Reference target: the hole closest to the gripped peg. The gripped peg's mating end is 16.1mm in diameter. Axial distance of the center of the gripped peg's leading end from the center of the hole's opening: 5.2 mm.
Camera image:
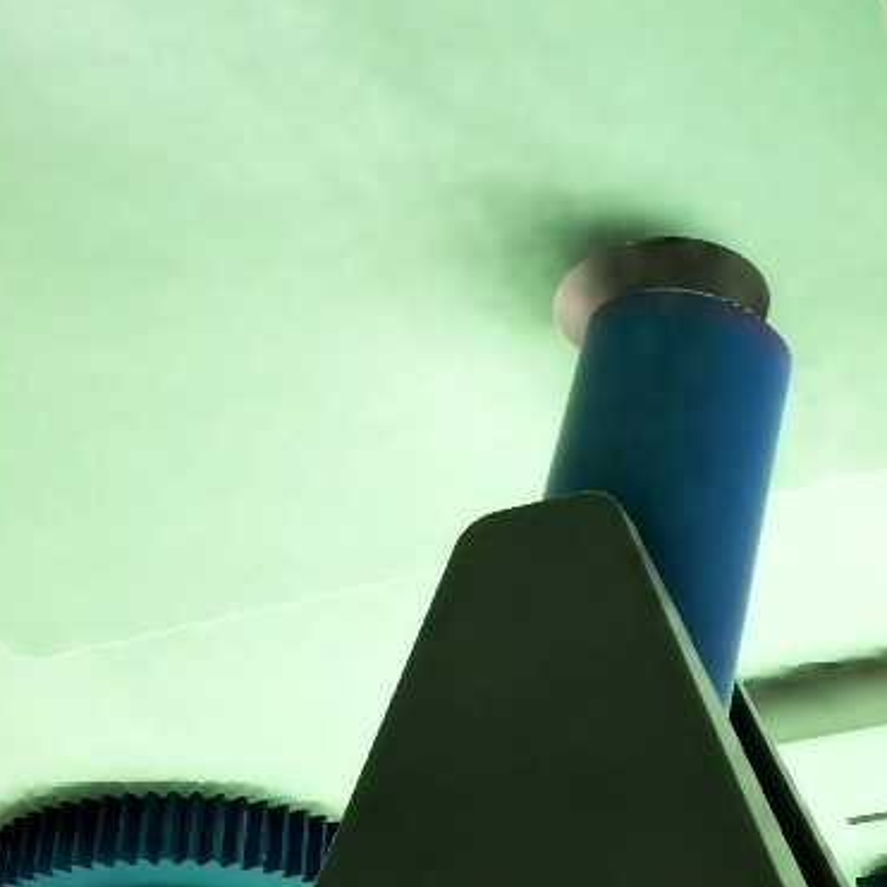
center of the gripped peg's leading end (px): (689, 345)
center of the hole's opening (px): (662, 308)
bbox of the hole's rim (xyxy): [556, 239, 768, 370]
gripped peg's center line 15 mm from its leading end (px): (652, 518)
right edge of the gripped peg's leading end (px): (794, 360)
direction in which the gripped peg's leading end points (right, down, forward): [0.20, -0.85, 0.49]
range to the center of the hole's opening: 13.7 cm

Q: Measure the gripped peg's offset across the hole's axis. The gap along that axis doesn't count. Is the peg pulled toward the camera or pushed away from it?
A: pulled

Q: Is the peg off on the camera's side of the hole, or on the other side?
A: the camera's side

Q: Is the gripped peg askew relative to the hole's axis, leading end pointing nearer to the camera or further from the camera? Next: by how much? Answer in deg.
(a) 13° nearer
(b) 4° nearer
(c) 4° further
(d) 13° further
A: b

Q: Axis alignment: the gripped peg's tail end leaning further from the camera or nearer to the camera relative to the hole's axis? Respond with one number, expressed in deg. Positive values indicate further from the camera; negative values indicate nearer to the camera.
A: 4

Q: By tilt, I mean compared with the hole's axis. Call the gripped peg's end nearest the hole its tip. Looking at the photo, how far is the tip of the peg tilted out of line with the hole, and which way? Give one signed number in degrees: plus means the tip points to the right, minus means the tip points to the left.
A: 14°
